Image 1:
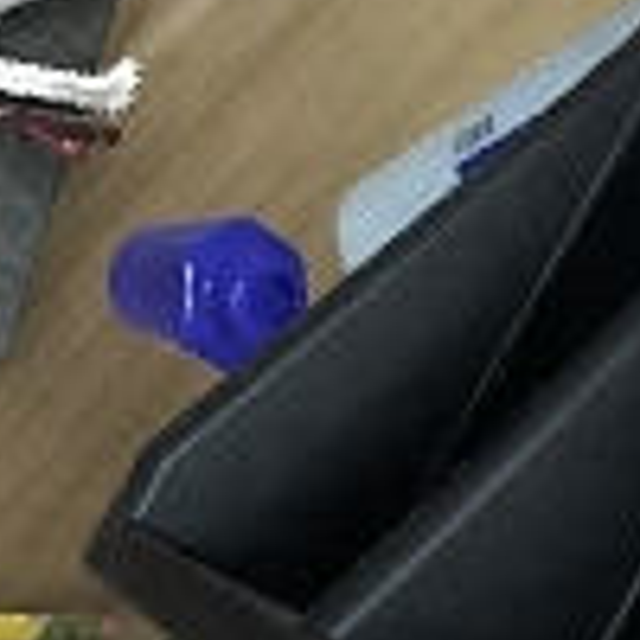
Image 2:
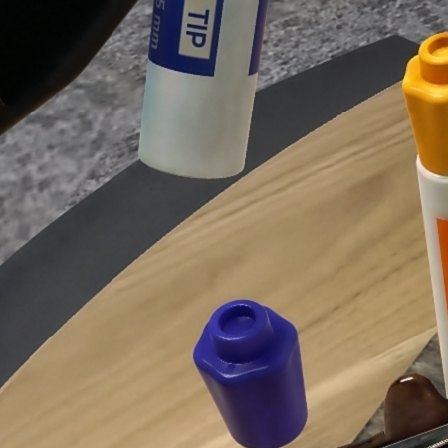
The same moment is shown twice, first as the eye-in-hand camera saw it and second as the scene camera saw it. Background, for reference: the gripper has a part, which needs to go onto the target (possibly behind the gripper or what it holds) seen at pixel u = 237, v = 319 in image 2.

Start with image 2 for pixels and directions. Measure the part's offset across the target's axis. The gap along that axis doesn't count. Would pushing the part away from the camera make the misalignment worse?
Yes
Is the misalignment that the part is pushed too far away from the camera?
Yes
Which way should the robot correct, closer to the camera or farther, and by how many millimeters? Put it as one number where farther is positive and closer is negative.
-7.7 mm
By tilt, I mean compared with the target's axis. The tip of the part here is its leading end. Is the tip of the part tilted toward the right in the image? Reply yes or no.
no
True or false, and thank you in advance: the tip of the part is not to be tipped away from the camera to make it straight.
False
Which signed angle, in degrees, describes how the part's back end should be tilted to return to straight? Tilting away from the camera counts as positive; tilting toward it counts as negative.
-19°
